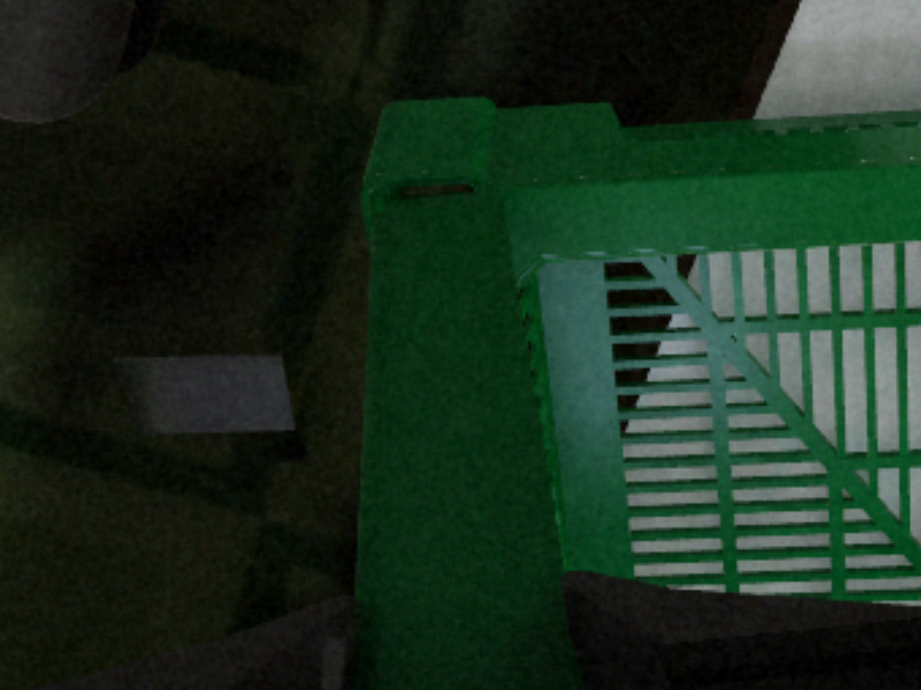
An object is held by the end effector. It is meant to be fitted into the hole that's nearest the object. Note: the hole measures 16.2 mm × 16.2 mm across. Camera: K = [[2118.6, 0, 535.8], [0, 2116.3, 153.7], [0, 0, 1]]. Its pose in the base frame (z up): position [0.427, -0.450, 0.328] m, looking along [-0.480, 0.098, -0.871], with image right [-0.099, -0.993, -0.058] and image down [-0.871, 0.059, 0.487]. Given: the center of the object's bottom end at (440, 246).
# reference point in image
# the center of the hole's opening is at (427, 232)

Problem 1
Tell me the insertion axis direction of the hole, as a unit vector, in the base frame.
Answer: [0.00, 0.00, -1.00]
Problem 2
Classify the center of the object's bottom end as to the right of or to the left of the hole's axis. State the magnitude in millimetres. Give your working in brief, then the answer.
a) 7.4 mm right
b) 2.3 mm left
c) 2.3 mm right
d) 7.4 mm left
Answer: Leading end at (440, 246), hole at (427, 232)
Gap along the axis ≈ 4.9 mm
Pushed straight in, it lands at (443, 229)
Its miss has a component of 14.9 px to the right
Scale that way ≈ 6.59 px/mm
Offset = 14.9 / 6.59 = 2.3 mm
Answer: c
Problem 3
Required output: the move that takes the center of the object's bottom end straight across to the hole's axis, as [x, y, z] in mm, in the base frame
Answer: [-0.4, 2.5, 0.0]
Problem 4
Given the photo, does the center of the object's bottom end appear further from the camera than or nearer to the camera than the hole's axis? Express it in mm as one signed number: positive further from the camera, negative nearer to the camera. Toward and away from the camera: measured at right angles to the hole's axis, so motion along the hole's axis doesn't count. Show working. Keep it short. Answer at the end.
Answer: Leading end at (440, 246), hole at (427, 232)
Gap along the axis ≈ 4.9 mm
Pushed straight in, it lands at (443, 229)
Its miss has a component of 6.2 px nearer to the camera
Scale that way ≈ 5.6 px/mm
Offset = 6.2 / 5.6 = 1.1 mm
Answer: -1.1
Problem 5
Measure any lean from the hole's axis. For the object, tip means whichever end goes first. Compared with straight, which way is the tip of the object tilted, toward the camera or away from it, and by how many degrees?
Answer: Away from the camera, 16°
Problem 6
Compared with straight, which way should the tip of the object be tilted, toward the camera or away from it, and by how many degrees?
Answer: Toward the camera, 16°
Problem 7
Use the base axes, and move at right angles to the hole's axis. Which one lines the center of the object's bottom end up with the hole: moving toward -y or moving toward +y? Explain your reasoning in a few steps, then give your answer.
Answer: Move to the right ≈ -2.3 mm, along [-0.28, -0.96, 0.00]
Move further from the camera ≈ 1.1 mm, along [-0.96, 0.28, 0.00]
y: -2.3 × -0.96 + 1.1 × 0.28 = 2.5 mm
Answer: +y
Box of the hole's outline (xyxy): [368, 183, 486, 280]
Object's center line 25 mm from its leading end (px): (443, 299)
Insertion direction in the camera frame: [0.06, -0.49, 0.87]
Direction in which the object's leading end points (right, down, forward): [-0.06, -0.25, 0.97]
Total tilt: 16°
